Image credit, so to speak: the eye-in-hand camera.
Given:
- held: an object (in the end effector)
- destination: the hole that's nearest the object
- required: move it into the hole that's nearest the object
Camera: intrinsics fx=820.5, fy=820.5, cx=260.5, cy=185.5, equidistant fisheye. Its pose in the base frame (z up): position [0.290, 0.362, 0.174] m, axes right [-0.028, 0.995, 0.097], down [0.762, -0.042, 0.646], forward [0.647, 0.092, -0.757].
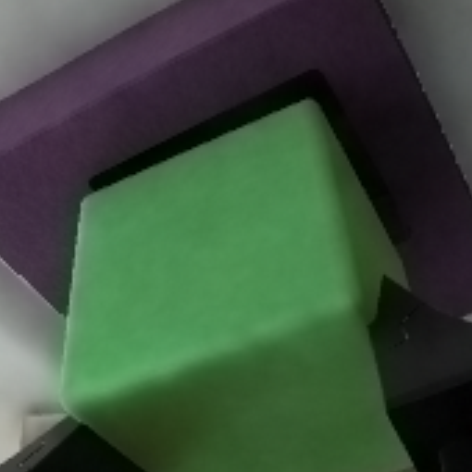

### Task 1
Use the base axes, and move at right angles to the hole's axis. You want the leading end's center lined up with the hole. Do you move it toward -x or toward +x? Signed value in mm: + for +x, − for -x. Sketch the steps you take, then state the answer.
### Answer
Move to the right ≈ 2.9 mm, along [-0.12, 0.99, 0.00]
Move further from the camera ≈ -2.7 mm, along [0.99, 0.12, 0.00]
x: 2.9 × -0.12 + -2.7 × 0.99 = -3.0 mm
Answer: -3.0
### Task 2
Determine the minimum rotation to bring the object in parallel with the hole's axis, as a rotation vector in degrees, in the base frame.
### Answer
[-1, 0, 0]
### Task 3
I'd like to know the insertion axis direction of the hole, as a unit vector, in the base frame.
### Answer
[0.00, 0.00, -1.00]
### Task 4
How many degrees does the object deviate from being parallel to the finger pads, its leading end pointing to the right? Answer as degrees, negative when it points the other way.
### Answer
0
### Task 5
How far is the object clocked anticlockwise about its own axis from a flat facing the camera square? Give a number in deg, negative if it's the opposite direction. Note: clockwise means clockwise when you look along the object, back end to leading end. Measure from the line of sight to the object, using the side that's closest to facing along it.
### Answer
22
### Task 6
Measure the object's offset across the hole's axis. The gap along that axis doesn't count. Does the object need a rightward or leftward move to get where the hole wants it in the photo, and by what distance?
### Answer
Rightward, 2.9 mm
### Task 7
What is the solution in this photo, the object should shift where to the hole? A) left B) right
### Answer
B
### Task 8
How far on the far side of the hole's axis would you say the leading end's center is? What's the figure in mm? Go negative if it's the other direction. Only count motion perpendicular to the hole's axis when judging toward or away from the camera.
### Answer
2.7
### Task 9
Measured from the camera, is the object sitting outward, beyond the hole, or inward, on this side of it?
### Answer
Outward
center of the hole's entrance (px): (258, 210)
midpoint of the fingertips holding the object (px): (264, 332)
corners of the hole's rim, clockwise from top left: (84, 180), (318, 65), (414, 236), (212, 322)
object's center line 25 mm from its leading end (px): (257, 306)
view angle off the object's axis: 43 deg
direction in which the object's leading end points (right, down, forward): [-0.08, -0.64, 0.76]
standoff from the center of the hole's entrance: 3.7 mm
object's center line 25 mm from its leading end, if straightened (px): (259, 307)
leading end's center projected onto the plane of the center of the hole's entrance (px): (248, 220)
